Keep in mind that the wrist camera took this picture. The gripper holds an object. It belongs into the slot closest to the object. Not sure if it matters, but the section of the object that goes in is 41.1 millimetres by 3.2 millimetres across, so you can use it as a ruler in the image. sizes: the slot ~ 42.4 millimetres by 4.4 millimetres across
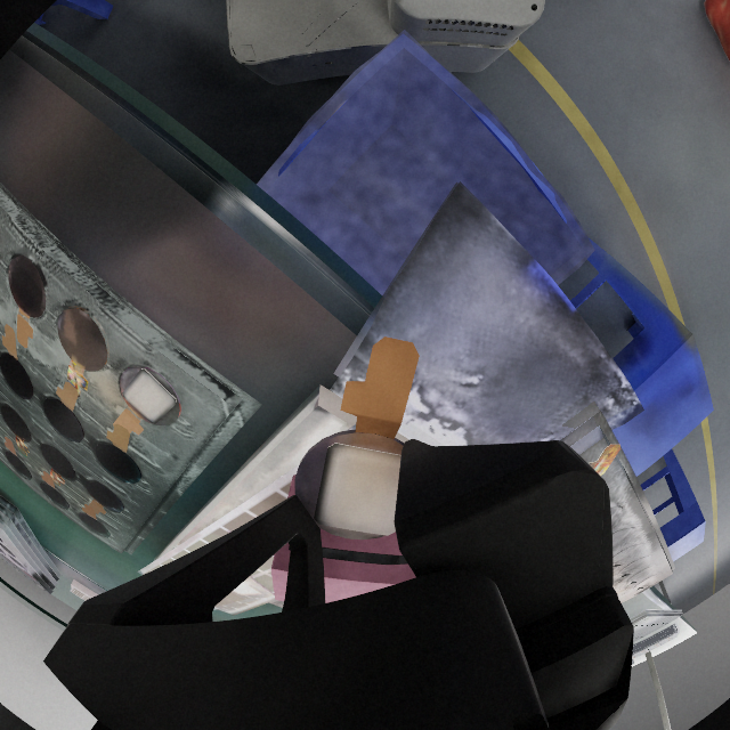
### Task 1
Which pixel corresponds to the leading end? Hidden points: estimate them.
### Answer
x=350, y=536

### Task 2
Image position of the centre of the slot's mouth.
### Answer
x=349, y=555

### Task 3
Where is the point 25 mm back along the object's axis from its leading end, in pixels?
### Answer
x=362, y=480

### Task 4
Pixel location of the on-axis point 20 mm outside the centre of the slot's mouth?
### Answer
x=355, y=531

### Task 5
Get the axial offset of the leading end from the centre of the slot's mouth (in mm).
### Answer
27

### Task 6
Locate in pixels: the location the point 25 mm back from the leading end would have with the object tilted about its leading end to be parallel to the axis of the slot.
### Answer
x=360, y=494

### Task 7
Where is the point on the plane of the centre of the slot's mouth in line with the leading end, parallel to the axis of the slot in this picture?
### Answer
x=342, y=568

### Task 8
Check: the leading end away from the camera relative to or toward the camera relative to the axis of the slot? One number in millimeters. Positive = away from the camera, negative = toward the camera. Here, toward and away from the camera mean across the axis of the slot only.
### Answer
-7

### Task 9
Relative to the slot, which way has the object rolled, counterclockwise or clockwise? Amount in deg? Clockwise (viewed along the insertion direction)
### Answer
0.4° clockwise

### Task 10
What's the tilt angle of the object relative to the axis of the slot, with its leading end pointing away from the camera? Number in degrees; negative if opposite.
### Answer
-14.8

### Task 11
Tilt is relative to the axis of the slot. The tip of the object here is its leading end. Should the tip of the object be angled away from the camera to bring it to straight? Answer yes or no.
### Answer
yes
